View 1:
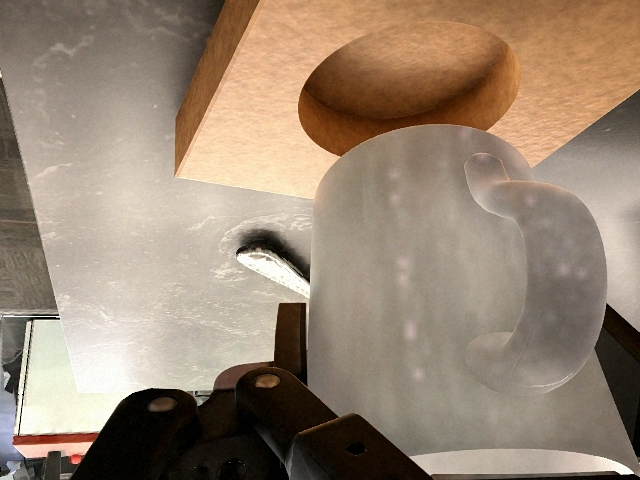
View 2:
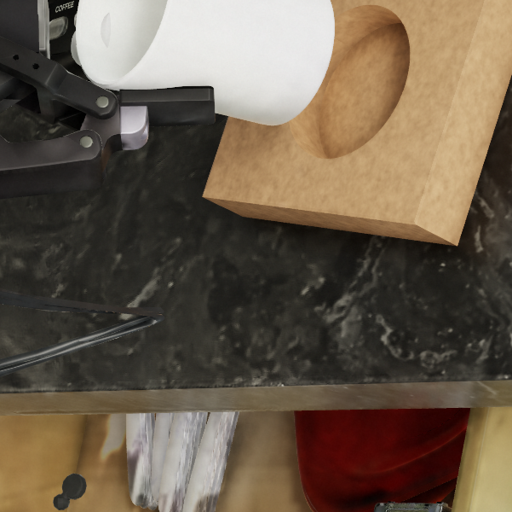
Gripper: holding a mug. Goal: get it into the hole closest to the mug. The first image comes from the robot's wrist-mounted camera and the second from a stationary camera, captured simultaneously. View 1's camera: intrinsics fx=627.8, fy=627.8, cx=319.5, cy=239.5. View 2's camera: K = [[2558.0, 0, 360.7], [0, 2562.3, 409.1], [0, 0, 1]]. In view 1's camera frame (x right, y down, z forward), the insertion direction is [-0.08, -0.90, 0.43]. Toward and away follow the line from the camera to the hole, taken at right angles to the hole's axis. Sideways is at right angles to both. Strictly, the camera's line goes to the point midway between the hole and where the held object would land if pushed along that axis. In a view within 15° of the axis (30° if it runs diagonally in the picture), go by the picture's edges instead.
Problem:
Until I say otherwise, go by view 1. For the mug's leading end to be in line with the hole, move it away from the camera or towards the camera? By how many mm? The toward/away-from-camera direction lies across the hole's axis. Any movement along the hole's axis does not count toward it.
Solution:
0.6 mm away

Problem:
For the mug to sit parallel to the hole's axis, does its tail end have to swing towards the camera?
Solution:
No

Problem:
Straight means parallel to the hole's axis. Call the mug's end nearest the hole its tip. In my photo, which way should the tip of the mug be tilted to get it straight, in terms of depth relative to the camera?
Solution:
Toward the camera

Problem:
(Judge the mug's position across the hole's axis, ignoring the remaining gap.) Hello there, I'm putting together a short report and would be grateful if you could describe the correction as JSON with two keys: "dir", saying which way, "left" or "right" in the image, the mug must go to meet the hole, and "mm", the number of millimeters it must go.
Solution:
{"dir": "right", "mm": 1.0}

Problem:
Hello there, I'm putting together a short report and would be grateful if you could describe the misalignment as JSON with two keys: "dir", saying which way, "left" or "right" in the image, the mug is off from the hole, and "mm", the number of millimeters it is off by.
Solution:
{"dir": "left", "mm": 1.0}

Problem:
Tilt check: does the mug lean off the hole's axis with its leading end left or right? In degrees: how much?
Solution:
1 degree right
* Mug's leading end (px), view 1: (421, 199)
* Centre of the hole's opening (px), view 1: (407, 103)
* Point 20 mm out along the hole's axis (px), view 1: (417, 155)
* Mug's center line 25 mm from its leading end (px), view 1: (431, 270)
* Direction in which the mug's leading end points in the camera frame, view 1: [-0.02, -0.81, 0.59]
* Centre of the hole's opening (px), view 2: (347, 81)
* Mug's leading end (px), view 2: (290, 52)
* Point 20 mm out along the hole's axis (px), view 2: (316, 63)
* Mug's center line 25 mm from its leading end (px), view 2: (242, 37)
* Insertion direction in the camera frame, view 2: [0.66, 0.28, 0.69]
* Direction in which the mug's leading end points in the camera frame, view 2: [0.78, 0.17, 0.60]
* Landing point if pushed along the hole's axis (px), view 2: (347, 84)
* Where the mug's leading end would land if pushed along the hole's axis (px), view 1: (404, 102)

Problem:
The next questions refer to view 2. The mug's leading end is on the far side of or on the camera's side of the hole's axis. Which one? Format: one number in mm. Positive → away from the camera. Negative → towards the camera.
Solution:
-0.5

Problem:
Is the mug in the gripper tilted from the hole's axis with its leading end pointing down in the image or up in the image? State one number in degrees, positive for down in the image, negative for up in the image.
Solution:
-10

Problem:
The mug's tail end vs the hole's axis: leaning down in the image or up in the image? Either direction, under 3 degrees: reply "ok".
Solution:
Down
